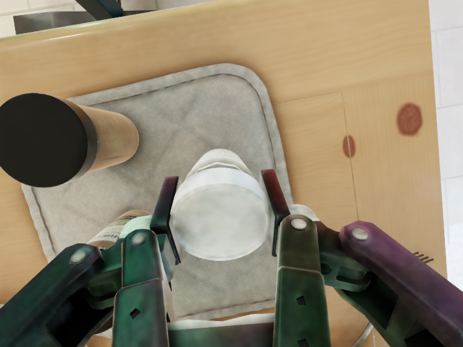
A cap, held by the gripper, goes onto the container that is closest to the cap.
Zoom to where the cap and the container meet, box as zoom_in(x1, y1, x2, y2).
zoom_in(150, 120, 330, 300)
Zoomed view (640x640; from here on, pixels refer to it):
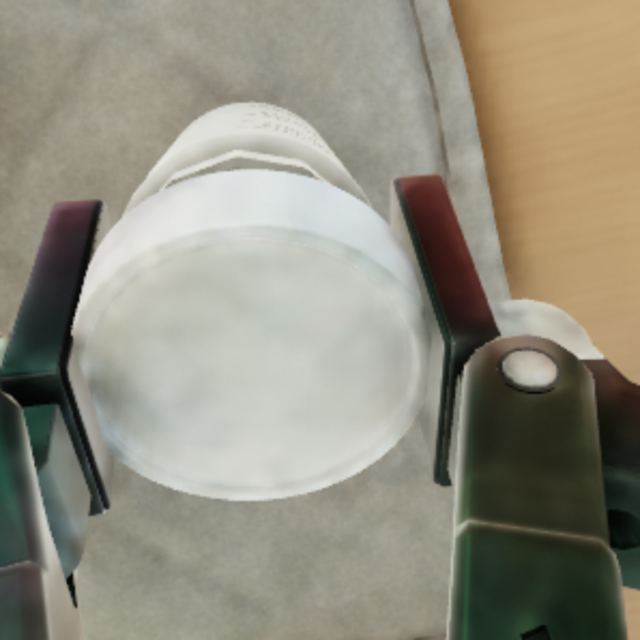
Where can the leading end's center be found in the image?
(252,312)
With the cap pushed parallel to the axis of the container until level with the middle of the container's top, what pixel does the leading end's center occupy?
(251,290)
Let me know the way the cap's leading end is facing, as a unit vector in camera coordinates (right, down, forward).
[-0.05, -0.51, 0.86]
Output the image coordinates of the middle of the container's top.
(249,287)
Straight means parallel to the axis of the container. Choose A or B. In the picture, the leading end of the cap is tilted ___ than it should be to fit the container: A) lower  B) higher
B
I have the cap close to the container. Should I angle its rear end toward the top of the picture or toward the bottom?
Top
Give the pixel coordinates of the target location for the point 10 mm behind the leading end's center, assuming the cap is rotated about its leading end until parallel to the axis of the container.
(253,336)
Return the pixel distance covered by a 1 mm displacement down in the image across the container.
7.1
